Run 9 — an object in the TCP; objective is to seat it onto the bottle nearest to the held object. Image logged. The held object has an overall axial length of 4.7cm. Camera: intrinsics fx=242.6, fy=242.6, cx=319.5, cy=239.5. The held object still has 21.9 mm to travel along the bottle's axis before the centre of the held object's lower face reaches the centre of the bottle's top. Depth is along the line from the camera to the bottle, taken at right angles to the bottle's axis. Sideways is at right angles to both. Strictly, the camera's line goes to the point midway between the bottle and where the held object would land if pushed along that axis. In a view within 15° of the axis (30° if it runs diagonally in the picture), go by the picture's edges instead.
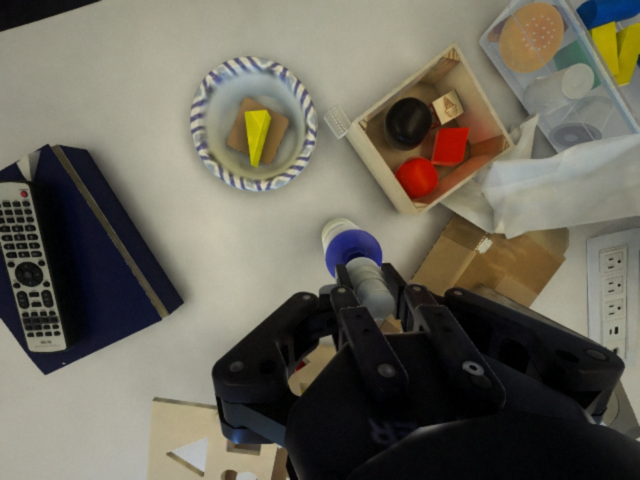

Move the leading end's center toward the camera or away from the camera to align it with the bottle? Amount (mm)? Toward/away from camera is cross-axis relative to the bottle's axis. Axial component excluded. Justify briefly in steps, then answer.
Leading end at [361, 275], bottle at [357, 263]
Gap along the axis ≈ 21.9 mm
Pushed straight on, it lands at [356, 266]
Its miss has a component of 2.0 px away from the camera
Scale that way ≈ 1.19 px/mm
Offset = 2.0 / 1.19 = 1.7 mm
So: 1.7 mm toward
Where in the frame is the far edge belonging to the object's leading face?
[370, 291]
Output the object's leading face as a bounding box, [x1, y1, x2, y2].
[342, 257, 380, 293]
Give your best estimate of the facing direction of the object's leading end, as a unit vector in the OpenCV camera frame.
[-0.02, -0.18, 0.98]
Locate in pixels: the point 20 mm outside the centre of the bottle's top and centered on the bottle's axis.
[362, 271]
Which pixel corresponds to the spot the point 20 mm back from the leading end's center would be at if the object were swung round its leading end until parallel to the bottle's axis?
[366, 285]
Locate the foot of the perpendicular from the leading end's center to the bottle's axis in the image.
[362, 272]
